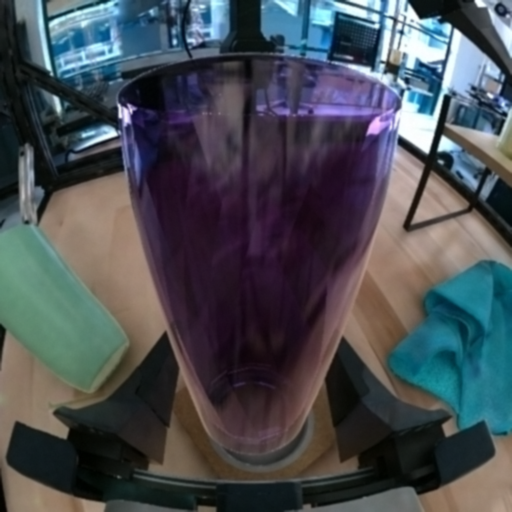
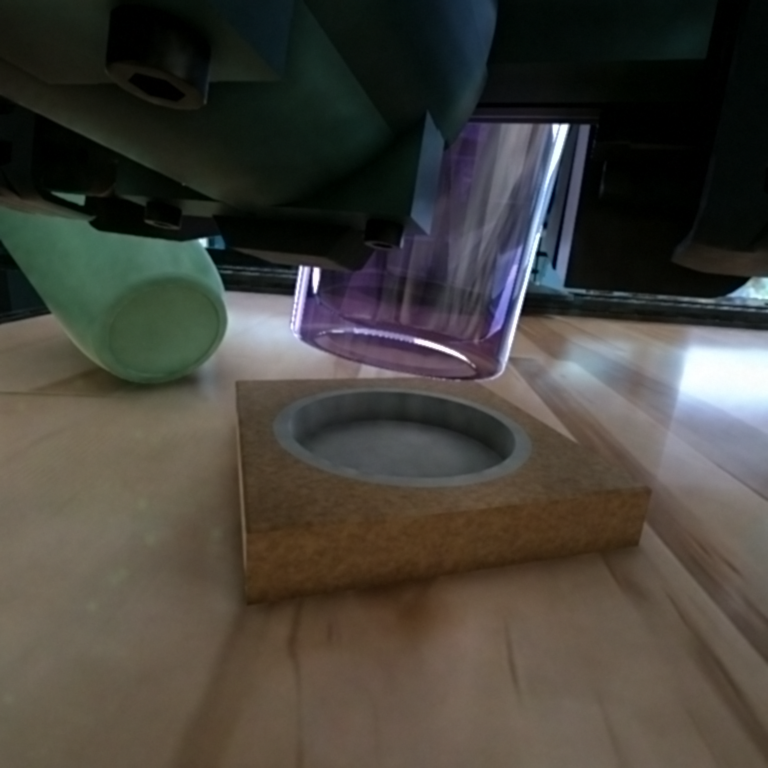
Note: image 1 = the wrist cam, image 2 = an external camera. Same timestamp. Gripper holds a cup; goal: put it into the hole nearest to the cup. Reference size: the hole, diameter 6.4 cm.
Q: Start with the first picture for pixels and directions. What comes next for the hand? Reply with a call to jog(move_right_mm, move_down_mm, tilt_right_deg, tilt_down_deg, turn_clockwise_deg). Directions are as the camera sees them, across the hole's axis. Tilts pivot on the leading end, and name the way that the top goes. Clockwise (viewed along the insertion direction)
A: jog(5.3, 4.9, 0, 25, 0)

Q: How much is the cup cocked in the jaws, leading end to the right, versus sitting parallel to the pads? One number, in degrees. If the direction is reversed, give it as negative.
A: 1
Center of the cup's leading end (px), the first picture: (252, 410)
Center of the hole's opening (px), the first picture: (260, 421)
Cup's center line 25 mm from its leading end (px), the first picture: (253, 386)
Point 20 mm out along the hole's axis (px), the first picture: (261, 418)
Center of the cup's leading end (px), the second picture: (394, 356)
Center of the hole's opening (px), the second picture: (401, 425)
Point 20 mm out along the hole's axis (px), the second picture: (407, 357)
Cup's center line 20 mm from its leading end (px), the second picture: (408, 291)
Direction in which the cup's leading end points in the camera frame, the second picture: [-0.20, 0.97, -0.13]
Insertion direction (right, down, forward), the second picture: [-0.07, 0.96, 0.28]
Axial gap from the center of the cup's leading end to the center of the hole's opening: 18.6 mm
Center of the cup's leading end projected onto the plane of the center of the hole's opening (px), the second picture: (390, 416)
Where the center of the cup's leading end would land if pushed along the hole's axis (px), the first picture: (252, 414)

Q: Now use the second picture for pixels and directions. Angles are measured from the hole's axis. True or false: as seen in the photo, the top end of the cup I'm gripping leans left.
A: False

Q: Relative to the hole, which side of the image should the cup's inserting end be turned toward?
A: Right
